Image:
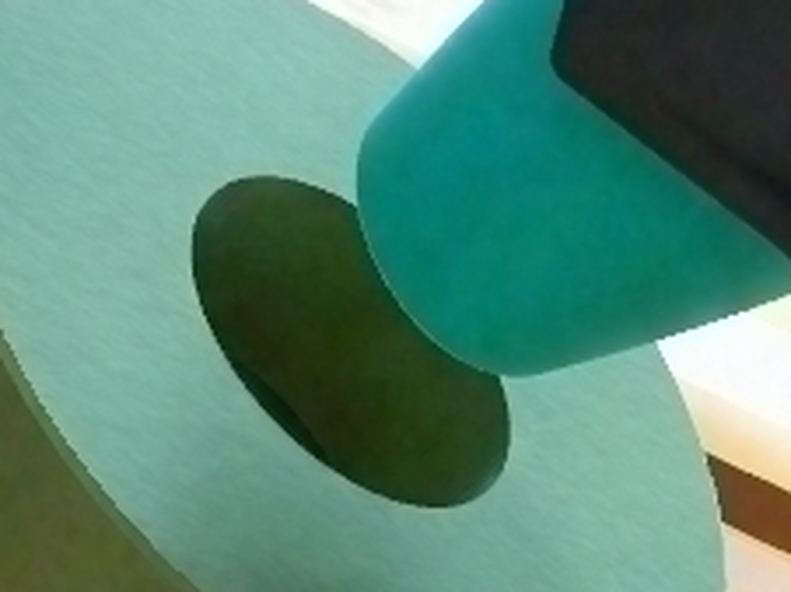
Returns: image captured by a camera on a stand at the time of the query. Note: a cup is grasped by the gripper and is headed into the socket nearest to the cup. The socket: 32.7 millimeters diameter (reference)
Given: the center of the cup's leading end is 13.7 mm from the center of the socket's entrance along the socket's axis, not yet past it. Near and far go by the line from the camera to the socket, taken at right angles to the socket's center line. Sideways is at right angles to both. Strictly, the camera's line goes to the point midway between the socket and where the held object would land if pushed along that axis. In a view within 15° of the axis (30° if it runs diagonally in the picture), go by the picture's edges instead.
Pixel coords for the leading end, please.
[463, 240]
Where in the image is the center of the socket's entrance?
[353, 339]
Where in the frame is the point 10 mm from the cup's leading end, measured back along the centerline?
[550, 187]
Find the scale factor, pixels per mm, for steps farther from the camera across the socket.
6.7
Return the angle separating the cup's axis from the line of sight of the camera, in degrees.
53
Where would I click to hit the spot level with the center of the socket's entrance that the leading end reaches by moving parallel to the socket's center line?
[357, 339]
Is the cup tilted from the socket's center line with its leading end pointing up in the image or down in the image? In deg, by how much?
9 degrees up
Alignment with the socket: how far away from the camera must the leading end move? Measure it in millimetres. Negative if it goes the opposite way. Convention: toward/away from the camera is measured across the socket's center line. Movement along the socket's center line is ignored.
-1
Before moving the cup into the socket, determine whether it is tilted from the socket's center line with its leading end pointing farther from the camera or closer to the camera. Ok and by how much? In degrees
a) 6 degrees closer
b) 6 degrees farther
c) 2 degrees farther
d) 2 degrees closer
b
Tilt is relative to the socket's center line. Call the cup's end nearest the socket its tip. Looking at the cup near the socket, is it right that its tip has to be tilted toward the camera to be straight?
Yes
